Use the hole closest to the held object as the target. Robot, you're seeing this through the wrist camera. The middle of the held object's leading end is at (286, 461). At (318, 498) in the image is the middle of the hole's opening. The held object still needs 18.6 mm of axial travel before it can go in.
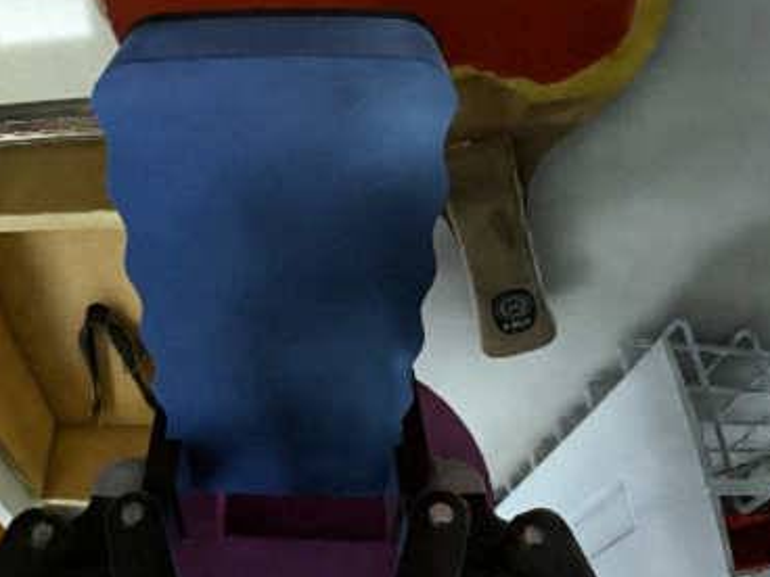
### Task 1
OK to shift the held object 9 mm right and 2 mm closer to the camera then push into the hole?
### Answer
No. Swing the held object's rear end 9 degrees closer to the camera, pivoting on its leading end. Then make that move, and push it straight in.

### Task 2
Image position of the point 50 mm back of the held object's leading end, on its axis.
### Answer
(283, 313)

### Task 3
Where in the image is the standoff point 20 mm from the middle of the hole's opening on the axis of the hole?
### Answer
(322, 466)

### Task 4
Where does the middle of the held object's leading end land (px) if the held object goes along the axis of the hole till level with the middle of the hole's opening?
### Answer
(286, 490)
